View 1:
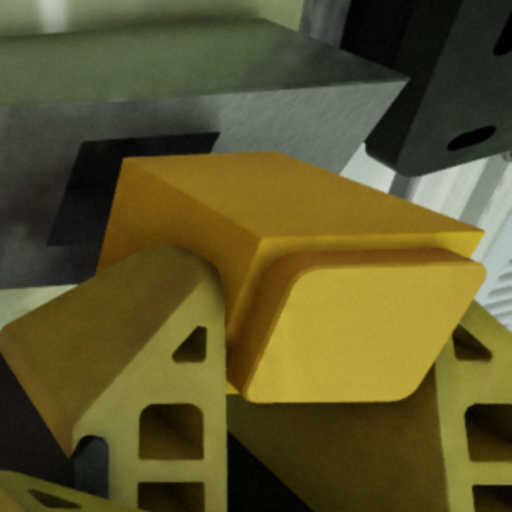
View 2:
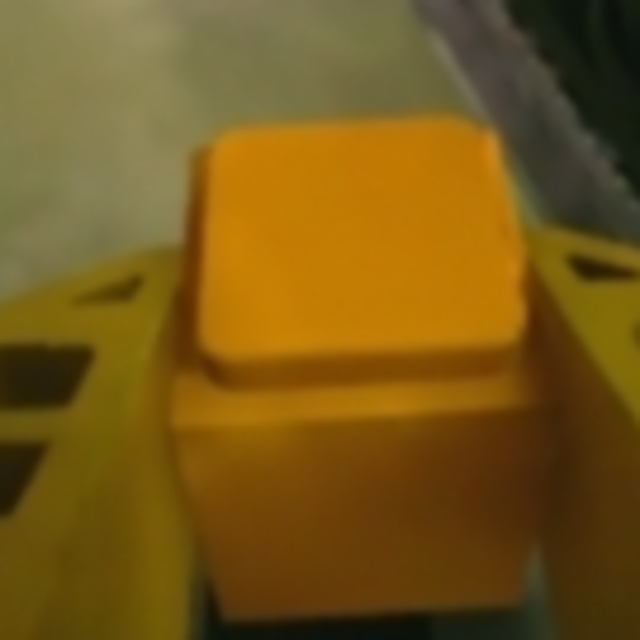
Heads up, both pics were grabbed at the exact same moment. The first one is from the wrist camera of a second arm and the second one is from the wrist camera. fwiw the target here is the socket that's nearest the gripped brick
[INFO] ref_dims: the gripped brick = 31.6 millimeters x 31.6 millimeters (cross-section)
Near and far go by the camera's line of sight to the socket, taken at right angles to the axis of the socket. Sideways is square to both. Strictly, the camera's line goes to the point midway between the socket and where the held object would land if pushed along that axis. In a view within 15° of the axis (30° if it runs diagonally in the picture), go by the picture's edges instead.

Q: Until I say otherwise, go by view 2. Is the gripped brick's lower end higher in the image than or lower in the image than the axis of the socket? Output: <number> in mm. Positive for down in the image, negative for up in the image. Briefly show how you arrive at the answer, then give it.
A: Leading end at [360, 469], socket at [322, 511]
Gap along the axis ≈ 13.3 mm
Pushed straight in, it lands at [353, 498]
Its miss has a component of 13.3 px up in the image
Scale that way ≈ 8.35 px/mm
Offset = 13.3 / 8.35 = 1.6 mm
=> -1.6

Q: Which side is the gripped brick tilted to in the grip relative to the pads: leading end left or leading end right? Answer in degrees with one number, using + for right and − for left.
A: 0

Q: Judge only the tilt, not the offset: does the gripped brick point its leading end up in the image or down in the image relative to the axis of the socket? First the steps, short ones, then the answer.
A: Leading end at [360, 469]
30 mm back along its center line: [355, 313]
If it were straight, that would be at [383, 377]
The difference has a component of 67.6 px up in the image
At about 10.25 px/mm, that's 67.6 / 10.25 = 6.6 mm
Its back end leans asin(6.6 / 30) = 13° that way, so its leading end points down in the image
=> Down

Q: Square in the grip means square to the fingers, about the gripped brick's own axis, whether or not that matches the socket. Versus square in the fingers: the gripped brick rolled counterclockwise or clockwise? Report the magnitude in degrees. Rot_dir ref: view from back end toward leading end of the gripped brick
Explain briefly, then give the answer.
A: Across its leading end, its midline runs from [226, 477] to [494, 462]
Square in the fingers, that would run from [227, 475] to [495, 464]
So it's rolled about 1° counterclockwise
=> Counterclockwise, 1°

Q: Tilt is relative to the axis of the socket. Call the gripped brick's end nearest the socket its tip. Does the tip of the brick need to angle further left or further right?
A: Further left

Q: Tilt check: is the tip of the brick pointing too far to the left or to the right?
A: right

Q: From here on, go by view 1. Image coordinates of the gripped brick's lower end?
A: [179, 220]

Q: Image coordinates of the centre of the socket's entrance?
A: [126, 193]

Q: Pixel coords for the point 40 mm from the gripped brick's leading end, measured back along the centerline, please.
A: [339, 326]

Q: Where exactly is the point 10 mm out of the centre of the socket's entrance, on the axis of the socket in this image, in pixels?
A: [150, 217]

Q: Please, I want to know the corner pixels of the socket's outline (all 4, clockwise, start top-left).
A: [81, 141], [221, 131], [164, 238], [45, 246]

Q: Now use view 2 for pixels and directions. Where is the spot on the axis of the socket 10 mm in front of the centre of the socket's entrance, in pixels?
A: [325, 491]

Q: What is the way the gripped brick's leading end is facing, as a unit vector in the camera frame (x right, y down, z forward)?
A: [0.05, 0.76, 0.64]

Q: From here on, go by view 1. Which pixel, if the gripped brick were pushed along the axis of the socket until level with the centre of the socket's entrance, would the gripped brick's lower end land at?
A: [145, 187]

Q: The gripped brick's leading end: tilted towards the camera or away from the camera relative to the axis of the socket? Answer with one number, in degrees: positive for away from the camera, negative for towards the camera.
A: 12

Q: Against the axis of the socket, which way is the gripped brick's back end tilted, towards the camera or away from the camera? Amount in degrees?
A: Towards, 12°
